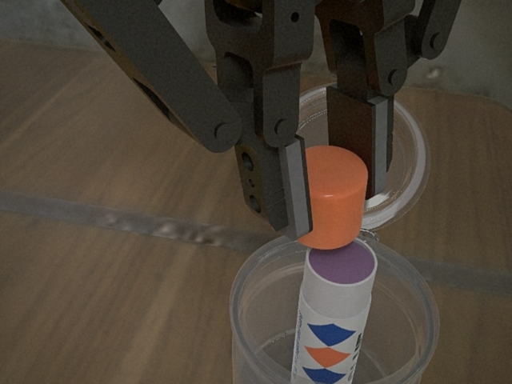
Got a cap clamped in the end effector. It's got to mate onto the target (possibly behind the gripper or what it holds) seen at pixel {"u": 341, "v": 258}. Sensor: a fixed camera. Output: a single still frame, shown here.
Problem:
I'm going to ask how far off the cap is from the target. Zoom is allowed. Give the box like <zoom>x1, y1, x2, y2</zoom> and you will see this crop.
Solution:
<zoom>190, 130, 410, 350</zoom>
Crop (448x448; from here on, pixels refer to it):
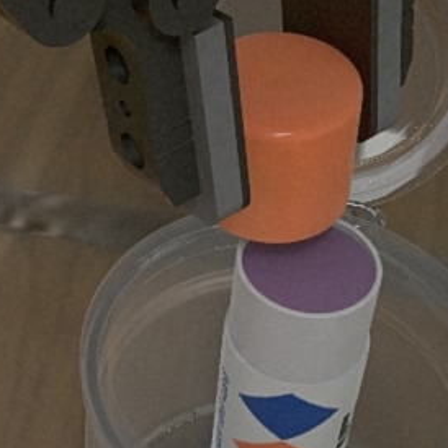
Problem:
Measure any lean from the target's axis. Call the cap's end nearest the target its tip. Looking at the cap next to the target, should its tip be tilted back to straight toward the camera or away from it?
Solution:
Its tip should be tilted back toward the camera.
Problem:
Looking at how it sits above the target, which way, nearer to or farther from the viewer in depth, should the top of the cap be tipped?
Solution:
Away from the viewer
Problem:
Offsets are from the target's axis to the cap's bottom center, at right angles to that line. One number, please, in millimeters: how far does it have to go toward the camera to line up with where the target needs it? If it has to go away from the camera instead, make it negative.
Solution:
+11 mm
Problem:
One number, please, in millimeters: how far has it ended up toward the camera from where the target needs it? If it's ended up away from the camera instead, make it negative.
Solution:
-11 mm
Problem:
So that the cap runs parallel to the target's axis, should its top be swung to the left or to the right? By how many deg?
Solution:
Right, 2°
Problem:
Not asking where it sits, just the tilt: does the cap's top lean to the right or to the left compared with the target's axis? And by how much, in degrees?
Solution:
Left, 2°
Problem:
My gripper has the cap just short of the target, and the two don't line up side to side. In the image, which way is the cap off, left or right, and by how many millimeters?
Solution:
Left, 8 mm
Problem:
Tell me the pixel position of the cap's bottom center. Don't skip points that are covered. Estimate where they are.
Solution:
x=271, y=185
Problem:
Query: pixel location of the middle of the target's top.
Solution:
x=308, y=261
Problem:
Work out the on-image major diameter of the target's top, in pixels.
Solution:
147 px
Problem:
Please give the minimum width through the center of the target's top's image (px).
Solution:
104 px
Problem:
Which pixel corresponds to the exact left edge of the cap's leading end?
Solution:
x=195, y=175
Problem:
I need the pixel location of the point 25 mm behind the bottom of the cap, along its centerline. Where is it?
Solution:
x=279, y=78
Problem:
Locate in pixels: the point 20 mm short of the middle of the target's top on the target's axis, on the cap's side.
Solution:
x=323, y=176
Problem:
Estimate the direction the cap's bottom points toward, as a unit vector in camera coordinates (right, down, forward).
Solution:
[0.03, 0.73, 0.68]
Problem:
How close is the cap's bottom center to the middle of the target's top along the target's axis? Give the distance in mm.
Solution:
6 mm
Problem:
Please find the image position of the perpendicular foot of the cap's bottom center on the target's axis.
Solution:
x=312, y=235
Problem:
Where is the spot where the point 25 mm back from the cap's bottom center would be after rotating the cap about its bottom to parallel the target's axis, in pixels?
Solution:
x=285, y=73
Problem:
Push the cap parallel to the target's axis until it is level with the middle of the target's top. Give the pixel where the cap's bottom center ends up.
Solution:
x=268, y=211
